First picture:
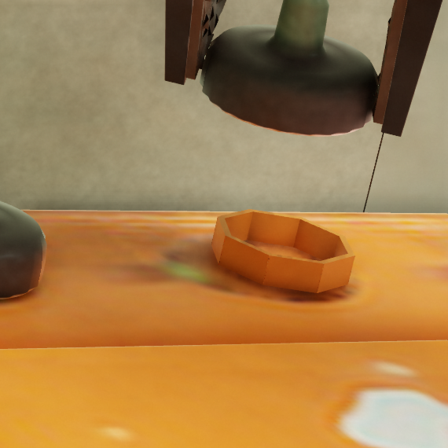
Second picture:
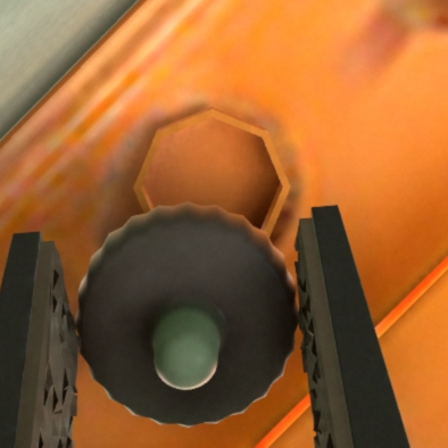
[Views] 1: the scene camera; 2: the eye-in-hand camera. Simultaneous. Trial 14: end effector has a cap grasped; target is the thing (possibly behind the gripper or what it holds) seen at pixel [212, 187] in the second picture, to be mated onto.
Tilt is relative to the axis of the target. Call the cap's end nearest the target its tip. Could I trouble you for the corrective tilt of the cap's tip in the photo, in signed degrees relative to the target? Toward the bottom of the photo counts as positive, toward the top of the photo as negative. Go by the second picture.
+6°

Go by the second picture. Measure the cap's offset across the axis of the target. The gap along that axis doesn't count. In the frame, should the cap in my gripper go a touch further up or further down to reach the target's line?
up

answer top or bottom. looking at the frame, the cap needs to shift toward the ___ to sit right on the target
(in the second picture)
top

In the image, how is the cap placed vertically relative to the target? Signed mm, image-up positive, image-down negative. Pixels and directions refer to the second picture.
-14.5 mm

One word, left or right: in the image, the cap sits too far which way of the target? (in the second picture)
left

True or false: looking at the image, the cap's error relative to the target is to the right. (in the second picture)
False

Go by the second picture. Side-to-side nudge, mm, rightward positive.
4.3 mm
